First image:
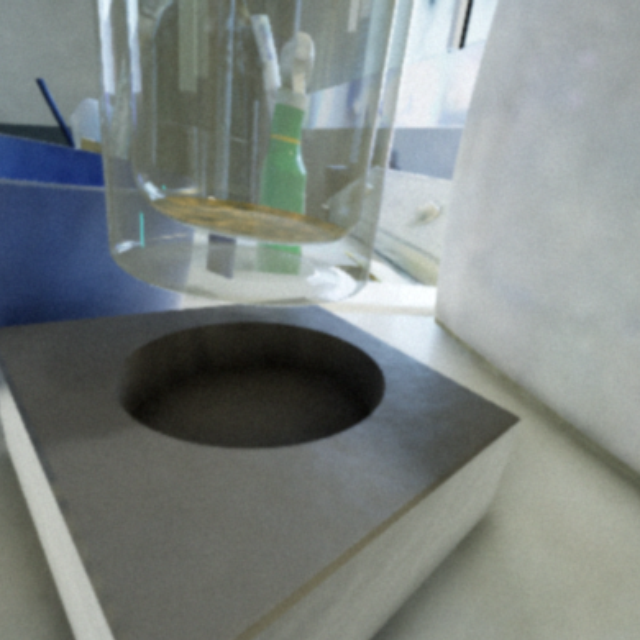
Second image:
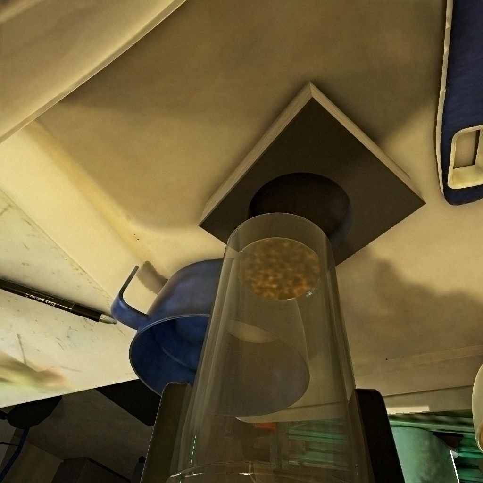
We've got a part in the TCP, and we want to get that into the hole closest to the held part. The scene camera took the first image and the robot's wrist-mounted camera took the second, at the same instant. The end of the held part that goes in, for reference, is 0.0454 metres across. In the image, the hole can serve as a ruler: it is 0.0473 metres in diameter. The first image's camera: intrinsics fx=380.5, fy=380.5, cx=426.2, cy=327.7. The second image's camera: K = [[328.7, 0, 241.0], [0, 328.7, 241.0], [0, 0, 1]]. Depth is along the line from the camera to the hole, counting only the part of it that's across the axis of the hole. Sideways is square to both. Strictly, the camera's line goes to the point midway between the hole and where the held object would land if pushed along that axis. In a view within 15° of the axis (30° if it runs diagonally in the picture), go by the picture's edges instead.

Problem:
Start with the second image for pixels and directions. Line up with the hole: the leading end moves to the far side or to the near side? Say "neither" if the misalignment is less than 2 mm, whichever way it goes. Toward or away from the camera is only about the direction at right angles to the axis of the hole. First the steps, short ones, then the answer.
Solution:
The second image: leading end at (277, 254), hole at (298, 220)
The first image: leading end at (255, 269), hole at (267, 368)
Let g be the gap along the axis, d the offset away from the second image's camera, and s the offset to the right in the second image
s ≈ -9.1 mm
In the second image it looks 14.5 mm out along the axis: 0.56 g + 0.83 d + 0.04 s = 14.5
In the first image it looks 20.0 mm out along the axis: 0.87 g + 0.12 d - 0.47 s = 20.0
Solving: g = 17.2 mm, d = 6.3 mm
=> near side

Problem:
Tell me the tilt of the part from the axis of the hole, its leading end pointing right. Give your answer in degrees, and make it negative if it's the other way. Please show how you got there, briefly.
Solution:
Leading end at (277, 254)
50 mm back along its center line: (274, 357)
If it were straight, that would be at (273, 357)
The difference has a component of 1.2 px right
At about 3.22 px/mm, that's 1.2 / 3.22 = 0.4 mm
Its tail end leans asin(0.4 / 50) = 0° that way
=> 0

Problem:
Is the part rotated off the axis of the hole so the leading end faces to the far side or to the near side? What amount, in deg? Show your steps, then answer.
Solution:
If it were straight, the part would be seen about 40° from end-on
It's seen about 40° from end-on
Its tail end leans 40 - 40 = 0°
=> 0°
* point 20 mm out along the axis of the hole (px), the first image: (275, 271)
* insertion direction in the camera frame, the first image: [-0.22, 0.91, 0.34]
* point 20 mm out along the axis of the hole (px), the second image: (299, 247)
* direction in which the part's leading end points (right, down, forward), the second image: [0.11, -0.61, 0.78]
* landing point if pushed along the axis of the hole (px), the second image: (279, 231)
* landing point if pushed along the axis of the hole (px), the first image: (250, 344)

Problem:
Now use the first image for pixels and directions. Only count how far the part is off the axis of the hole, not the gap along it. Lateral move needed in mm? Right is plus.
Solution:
3.6 mm

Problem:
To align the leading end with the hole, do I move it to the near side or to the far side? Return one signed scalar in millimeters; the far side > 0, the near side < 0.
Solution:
-10.5

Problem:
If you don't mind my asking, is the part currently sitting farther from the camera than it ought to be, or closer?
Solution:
farther
